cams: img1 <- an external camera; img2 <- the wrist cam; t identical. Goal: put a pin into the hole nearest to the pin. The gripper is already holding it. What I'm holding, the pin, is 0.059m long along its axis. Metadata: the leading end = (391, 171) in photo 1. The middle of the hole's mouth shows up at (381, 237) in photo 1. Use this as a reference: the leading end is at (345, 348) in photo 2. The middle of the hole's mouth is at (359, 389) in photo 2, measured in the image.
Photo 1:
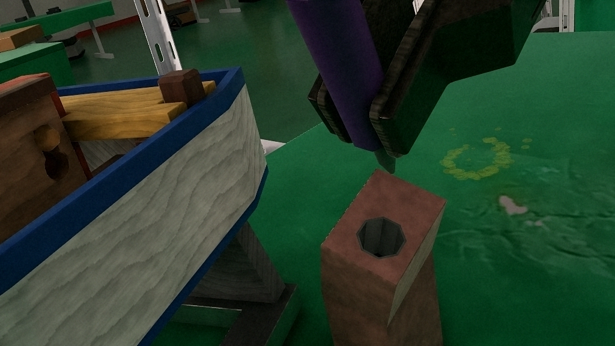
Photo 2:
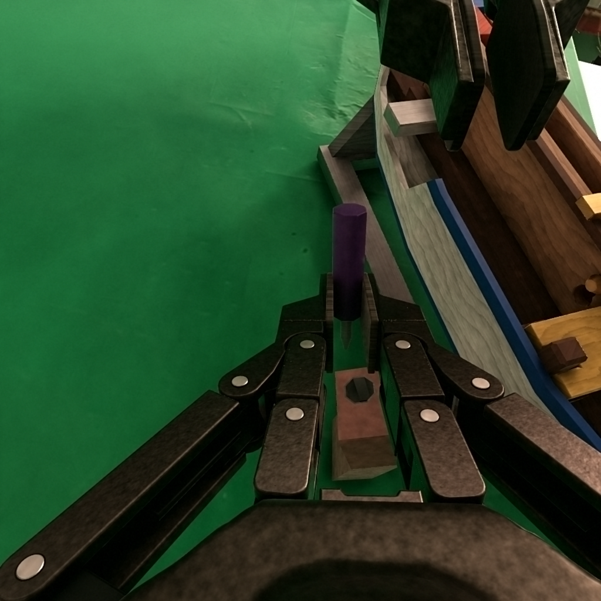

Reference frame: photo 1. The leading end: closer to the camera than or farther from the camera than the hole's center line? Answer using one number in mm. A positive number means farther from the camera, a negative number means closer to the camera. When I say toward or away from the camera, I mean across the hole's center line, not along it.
0
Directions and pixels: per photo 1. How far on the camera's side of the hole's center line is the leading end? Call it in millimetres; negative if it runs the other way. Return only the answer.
0
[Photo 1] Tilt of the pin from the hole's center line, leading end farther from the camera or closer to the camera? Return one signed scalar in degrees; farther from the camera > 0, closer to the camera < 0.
9.1
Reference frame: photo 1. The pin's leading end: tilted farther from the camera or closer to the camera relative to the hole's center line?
farther
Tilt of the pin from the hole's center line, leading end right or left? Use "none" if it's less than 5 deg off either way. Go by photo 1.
right
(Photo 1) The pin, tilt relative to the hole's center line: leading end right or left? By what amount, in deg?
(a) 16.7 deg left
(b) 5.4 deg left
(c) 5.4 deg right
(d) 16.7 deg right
d
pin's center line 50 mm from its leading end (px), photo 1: (330, 17)
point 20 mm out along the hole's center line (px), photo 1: (387, 197)
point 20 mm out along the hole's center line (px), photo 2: (351, 364)
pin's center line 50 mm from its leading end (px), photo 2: (348, 234)
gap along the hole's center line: 31 mm
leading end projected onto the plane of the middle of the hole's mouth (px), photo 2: (359, 388)
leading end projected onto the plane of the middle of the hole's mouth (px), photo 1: (381, 238)
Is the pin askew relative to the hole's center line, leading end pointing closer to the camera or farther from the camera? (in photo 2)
closer
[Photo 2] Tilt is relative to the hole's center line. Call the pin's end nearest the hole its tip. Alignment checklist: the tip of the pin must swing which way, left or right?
right
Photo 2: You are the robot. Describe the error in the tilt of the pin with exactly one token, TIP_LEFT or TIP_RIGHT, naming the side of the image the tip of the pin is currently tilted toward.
TIP_LEFT
